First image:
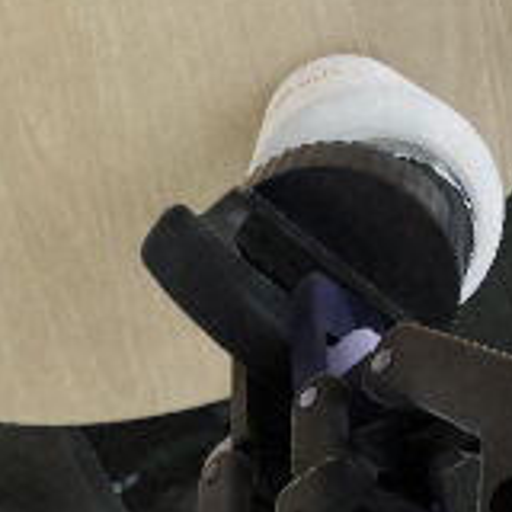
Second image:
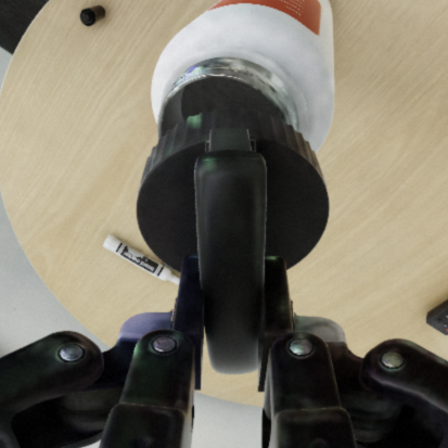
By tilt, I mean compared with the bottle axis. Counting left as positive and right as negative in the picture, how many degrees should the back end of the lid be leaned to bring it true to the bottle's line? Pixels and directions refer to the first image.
-11°

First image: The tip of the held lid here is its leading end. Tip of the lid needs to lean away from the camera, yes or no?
Yes

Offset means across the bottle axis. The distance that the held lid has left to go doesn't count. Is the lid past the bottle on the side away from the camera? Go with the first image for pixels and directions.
No

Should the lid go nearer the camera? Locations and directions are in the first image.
No

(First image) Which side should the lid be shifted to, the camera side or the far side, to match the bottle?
The far side, 5.8 mm.

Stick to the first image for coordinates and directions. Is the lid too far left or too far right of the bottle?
left

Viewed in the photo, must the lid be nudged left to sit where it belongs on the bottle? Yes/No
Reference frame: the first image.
No

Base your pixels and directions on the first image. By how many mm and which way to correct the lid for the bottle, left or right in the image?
13.1 mm right
